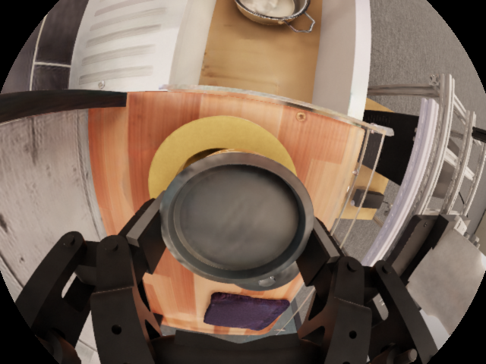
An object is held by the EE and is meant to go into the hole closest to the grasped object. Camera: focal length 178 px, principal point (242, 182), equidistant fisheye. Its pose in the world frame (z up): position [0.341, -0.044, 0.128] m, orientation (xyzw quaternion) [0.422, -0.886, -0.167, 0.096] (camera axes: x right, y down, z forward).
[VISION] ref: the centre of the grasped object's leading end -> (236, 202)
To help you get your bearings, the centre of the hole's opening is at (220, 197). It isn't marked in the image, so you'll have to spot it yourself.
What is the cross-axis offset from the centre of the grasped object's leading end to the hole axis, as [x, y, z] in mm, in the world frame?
[2.8, 10.9, 0.0]
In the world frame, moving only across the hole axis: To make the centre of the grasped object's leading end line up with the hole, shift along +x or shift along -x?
+x
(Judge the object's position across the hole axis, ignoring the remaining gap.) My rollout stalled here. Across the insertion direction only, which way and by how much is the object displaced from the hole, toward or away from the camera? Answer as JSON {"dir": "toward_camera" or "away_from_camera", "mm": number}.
{"dir": "toward_camera", "mm": 5.9}
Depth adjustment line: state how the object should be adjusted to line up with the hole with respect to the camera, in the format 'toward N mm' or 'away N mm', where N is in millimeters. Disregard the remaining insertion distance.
away 5.9 mm
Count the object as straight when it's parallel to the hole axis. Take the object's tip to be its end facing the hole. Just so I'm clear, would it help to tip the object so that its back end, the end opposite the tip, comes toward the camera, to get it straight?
No
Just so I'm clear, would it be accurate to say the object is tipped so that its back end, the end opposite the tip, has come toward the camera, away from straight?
Yes
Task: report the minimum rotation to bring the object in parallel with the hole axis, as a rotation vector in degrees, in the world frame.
[-2, -2, 0]
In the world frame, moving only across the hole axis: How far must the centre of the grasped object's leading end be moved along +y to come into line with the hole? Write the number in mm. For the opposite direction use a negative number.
10.9
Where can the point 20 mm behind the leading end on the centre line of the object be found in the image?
(236, 220)
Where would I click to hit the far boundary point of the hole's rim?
(217, 236)
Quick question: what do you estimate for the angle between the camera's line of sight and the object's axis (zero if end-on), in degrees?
25
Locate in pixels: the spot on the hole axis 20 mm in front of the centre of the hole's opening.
(217, 214)
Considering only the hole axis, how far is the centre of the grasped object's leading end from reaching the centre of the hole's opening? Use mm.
14.8 mm
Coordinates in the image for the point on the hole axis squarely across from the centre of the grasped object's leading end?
(218, 209)
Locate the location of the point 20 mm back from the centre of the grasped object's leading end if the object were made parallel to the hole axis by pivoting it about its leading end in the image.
(235, 222)
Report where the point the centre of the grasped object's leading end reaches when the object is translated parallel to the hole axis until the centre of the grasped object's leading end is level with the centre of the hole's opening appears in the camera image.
(236, 191)
